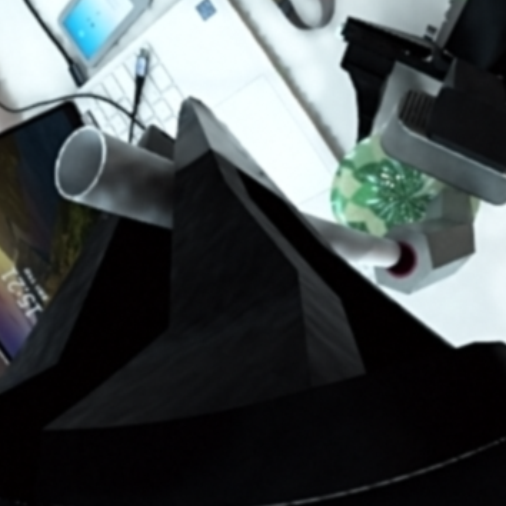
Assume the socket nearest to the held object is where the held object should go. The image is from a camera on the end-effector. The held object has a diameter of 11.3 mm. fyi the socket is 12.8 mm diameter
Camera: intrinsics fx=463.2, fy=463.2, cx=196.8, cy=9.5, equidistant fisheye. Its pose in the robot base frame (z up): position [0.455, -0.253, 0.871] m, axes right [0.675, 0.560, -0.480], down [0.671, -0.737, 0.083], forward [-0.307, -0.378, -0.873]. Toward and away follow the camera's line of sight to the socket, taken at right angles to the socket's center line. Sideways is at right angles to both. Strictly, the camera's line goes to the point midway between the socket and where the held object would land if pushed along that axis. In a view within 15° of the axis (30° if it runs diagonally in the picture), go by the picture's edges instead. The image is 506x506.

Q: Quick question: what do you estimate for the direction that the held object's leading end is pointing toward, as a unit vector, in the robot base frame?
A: [0.55, -0.26, -0.79]
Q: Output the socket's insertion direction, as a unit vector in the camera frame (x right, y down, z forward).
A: [0.77, 0.30, 0.56]
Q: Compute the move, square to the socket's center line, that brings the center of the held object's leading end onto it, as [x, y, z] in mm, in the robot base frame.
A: [4.2, 1.7, 2.8]
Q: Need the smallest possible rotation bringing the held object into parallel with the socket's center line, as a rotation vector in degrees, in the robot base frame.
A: [12, 1, 8]
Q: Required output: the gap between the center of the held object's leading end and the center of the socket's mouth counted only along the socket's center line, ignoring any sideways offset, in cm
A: 0.39 cm
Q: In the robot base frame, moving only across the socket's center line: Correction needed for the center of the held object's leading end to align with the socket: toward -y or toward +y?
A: +y
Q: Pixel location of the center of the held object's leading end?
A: (387, 253)
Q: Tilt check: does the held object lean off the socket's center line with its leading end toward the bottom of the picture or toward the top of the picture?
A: down
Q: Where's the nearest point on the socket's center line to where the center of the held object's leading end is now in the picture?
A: (396, 261)
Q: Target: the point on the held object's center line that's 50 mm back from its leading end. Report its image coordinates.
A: (344, 244)
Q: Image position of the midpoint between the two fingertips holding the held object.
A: (191, 129)
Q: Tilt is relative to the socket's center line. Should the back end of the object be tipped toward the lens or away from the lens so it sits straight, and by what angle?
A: Away from the lens, 14°
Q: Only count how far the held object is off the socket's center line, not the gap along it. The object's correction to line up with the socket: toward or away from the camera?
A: Toward
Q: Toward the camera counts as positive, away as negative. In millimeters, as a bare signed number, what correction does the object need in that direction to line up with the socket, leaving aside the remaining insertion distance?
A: 3.3
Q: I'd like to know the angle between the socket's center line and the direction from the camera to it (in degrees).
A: 27°
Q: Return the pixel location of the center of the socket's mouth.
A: (400, 260)
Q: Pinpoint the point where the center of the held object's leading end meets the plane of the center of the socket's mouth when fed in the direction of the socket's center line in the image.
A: (391, 252)
